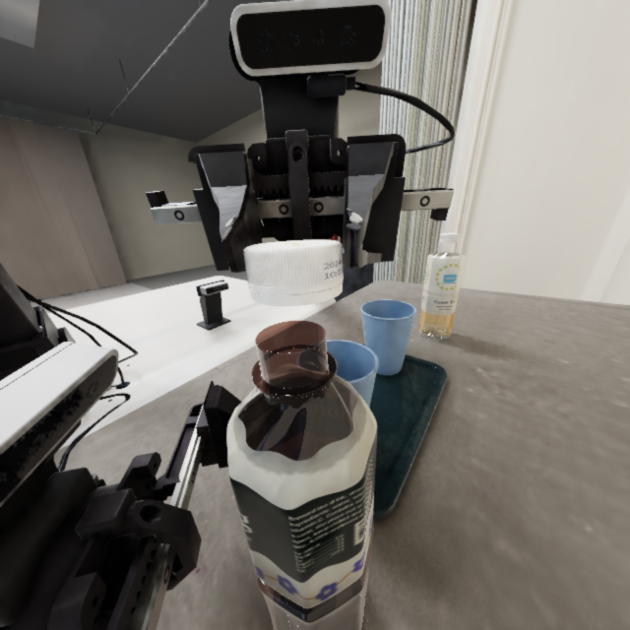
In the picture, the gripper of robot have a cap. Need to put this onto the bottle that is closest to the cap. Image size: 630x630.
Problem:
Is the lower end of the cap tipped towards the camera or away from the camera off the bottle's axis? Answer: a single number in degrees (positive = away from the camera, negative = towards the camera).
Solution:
0

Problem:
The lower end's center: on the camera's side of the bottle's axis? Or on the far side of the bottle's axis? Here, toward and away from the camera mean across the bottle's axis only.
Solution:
Far side

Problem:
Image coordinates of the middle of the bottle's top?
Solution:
(290, 334)

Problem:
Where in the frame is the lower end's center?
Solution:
(297, 291)

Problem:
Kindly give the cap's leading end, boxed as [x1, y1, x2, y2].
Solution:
[250, 280, 342, 306]

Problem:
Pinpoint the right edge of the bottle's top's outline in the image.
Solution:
(325, 330)

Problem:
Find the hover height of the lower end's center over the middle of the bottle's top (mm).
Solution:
14.6 mm

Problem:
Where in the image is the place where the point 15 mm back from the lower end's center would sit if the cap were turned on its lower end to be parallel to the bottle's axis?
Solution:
(292, 244)

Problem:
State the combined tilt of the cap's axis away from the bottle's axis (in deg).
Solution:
0°
